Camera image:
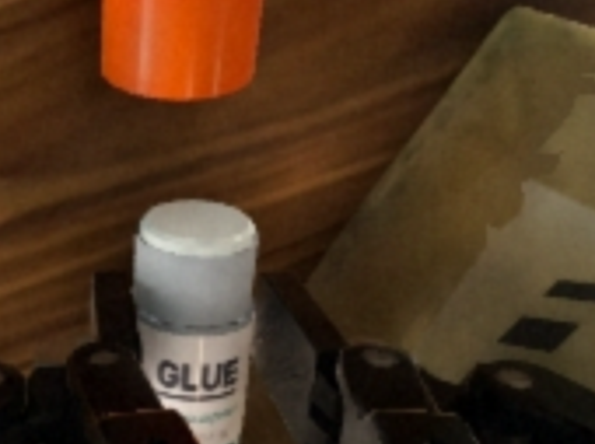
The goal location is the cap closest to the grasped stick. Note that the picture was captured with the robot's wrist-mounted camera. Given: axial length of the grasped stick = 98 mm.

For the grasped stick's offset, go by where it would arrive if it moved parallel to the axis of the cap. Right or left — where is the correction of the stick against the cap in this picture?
Left

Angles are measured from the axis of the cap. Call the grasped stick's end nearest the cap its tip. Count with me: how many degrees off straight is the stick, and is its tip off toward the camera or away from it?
8 degrees, away from the camera.
